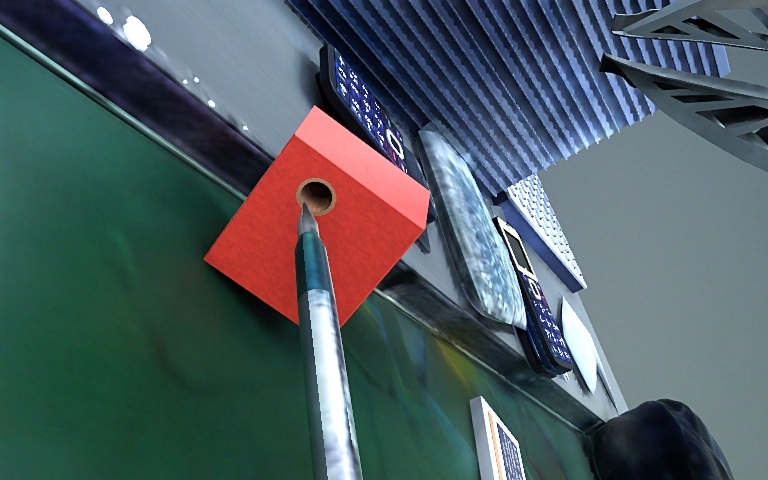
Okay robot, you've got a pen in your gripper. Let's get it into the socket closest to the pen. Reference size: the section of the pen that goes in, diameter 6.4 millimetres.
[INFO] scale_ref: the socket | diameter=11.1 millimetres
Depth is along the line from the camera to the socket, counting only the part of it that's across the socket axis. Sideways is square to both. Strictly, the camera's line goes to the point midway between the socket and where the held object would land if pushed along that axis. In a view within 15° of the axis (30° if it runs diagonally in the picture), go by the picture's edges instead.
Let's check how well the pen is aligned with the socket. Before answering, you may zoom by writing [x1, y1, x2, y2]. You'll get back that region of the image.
[240, 140, 360, 260]
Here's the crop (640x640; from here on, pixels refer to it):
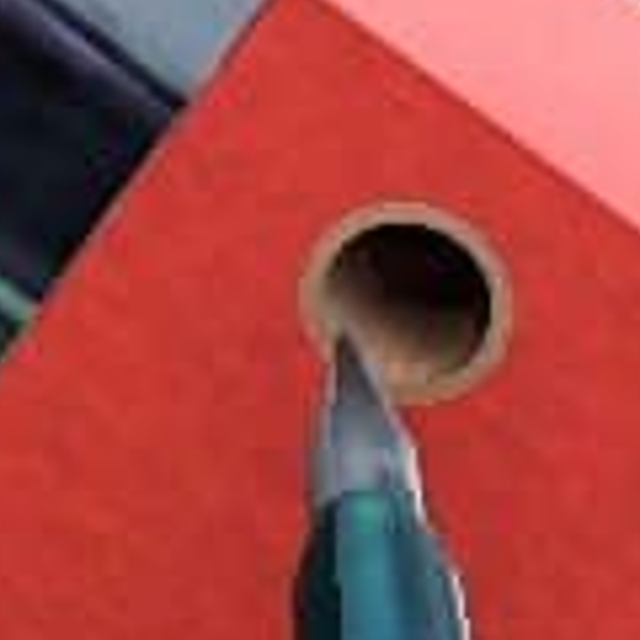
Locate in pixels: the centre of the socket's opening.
(406, 303)
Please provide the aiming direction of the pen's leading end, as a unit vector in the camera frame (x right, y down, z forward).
[-0.14, -0.56, 0.82]
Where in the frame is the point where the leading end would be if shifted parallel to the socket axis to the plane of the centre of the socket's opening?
(373, 276)
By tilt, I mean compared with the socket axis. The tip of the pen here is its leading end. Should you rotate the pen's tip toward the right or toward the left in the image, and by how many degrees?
Toward the right, 17°
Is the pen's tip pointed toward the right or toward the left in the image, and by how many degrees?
Toward the left, 17°
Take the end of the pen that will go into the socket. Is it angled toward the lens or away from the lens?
Toward the lens
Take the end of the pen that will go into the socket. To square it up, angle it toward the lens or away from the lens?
Away from the lens
